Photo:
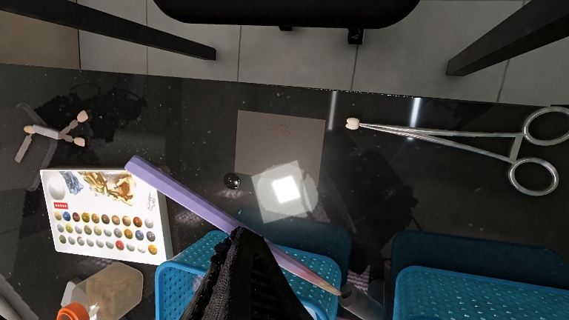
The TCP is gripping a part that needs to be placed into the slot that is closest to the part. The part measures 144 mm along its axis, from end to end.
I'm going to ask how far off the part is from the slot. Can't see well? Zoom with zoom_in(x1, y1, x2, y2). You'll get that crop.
zoom_in(290, 220, 390, 320)
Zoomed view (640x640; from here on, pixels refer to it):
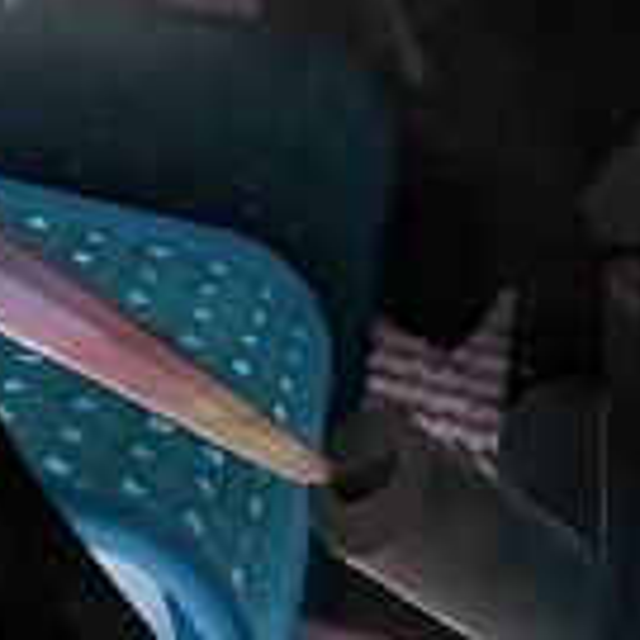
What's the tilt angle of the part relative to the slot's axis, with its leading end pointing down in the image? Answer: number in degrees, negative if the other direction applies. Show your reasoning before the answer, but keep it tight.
Leading end at (322, 478)
30 mm back along its center line: (117, 349)
If it were straight, that would be at (121, 346)
The difference has a component of 4.6 px down in the image
At about 11.42 px/mm, that's 4.6 / 11.42 = 0.4 mm
Its back end leans asin(0.4 / 30) = 1° that way, so its leading end points up in the image
=> -1
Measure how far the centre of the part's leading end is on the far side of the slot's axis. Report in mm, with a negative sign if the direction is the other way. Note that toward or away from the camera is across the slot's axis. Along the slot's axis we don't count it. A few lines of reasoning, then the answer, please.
Leading end at (322, 478), slot at (366, 480)
Gap along the axis ≈ 1.6 mm
Pushed straight in, it lands at (332, 485)
Its miss has a component of 28.6 px away from the camera
Scale that way ≈ 8.2 px/mm
Offset = 28.6 / 8.2 = 3.5 mm
=> +3.5
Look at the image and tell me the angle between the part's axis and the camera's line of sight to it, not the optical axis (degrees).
43 degrees
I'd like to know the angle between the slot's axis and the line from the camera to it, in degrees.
42 degrees
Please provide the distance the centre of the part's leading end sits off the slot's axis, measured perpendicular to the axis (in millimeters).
4.1 mm
